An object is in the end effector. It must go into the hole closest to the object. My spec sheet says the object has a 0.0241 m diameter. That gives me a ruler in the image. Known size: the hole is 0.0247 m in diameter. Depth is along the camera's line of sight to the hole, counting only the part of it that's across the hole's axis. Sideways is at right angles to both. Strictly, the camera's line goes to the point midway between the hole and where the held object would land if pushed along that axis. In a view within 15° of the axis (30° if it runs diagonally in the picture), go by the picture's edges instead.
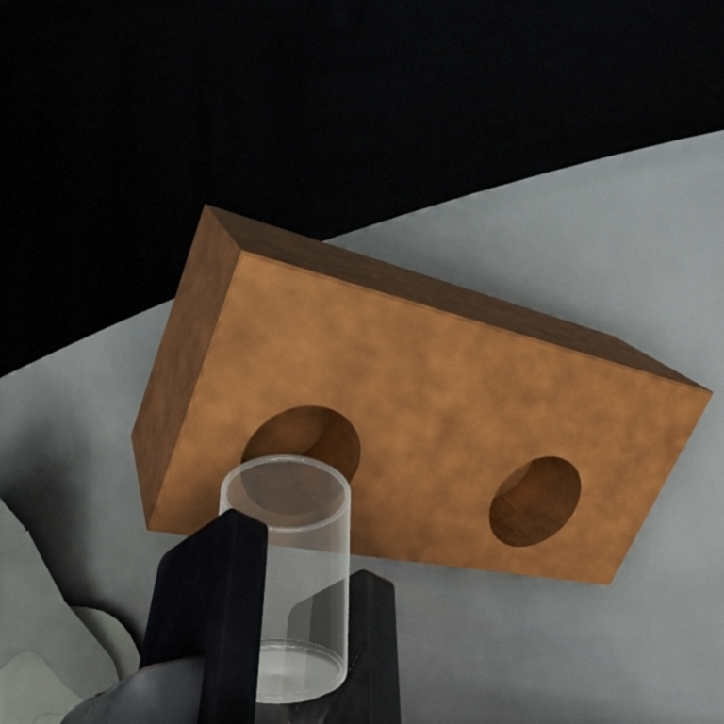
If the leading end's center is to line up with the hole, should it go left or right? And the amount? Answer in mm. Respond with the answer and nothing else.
right, 5 mm
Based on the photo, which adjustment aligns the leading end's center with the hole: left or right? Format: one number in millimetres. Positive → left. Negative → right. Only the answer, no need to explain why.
-5
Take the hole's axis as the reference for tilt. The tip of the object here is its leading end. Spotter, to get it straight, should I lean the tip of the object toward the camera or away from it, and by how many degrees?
Away from the camera, 15°
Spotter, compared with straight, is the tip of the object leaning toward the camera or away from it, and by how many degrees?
Toward the camera, 15°
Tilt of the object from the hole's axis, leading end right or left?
right
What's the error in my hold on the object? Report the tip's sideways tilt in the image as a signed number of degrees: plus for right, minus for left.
24°
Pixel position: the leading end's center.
(286, 493)
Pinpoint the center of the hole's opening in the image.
(302, 461)
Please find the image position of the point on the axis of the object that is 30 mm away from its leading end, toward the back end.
(278, 651)
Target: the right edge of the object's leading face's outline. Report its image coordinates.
(348, 483)
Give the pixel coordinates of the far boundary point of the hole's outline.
(324, 506)
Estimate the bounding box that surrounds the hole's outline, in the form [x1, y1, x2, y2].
[240, 405, 360, 514]
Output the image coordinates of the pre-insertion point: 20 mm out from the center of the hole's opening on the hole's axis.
(333, 518)
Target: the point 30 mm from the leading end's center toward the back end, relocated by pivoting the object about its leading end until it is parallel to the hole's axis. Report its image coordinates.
(336, 599)
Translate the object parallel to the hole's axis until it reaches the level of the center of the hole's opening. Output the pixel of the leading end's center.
(275, 471)
